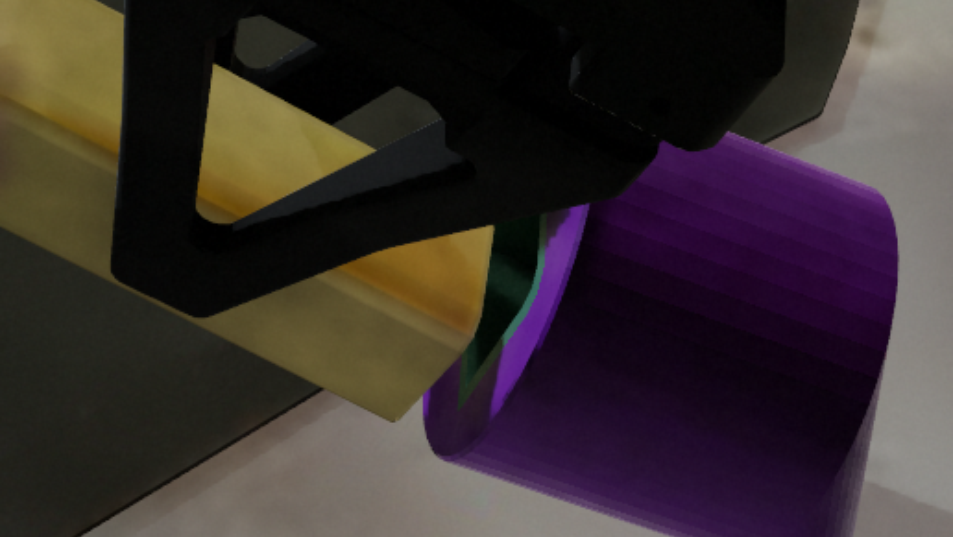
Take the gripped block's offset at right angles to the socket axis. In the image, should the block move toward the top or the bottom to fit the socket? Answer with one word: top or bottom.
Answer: top
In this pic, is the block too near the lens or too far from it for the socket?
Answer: Too far
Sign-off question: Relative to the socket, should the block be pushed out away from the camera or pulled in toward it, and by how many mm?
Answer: In toward the camera, 3.2 mm
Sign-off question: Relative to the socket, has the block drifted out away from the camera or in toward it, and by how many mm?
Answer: Out away from the camera, 3.2 mm
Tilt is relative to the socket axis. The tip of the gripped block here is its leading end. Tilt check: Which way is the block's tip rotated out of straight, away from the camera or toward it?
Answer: The tip is rotated 3° away from the camera.
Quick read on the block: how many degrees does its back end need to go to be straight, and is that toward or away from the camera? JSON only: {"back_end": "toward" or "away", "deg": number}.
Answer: {"back_end": "away", "deg": 3}
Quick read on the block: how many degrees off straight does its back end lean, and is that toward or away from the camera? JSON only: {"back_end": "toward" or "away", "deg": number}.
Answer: {"back_end": "toward", "deg": 3}
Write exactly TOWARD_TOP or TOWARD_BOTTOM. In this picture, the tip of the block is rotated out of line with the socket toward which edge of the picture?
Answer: TOWARD_BOTTOM
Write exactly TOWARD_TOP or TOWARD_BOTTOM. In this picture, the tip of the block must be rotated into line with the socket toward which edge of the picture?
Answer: TOWARD_TOP
